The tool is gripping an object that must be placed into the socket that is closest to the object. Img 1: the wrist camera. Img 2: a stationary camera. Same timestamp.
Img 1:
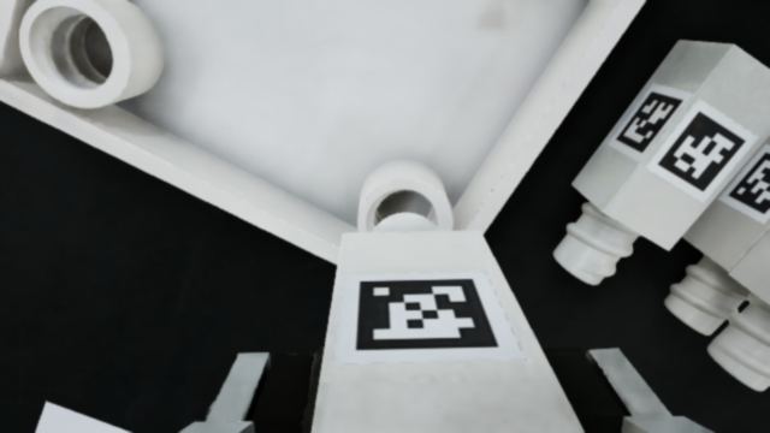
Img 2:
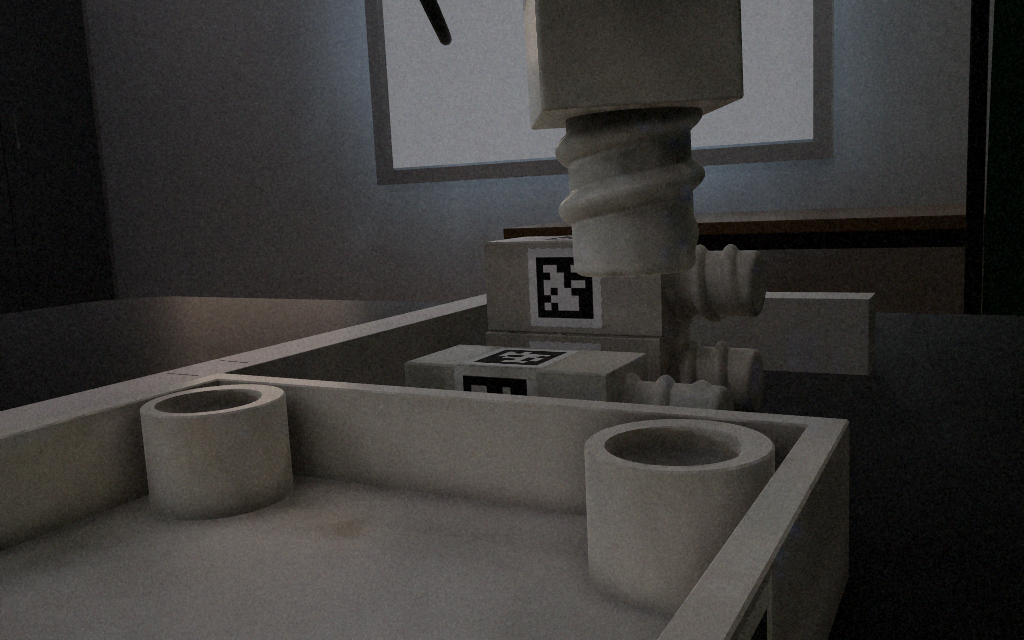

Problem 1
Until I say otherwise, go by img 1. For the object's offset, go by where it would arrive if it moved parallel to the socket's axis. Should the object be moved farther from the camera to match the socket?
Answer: Yes

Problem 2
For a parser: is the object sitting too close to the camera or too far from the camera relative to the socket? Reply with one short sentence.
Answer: It is too close to the camera.

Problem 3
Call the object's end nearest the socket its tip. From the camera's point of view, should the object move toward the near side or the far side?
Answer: Toward the far side.
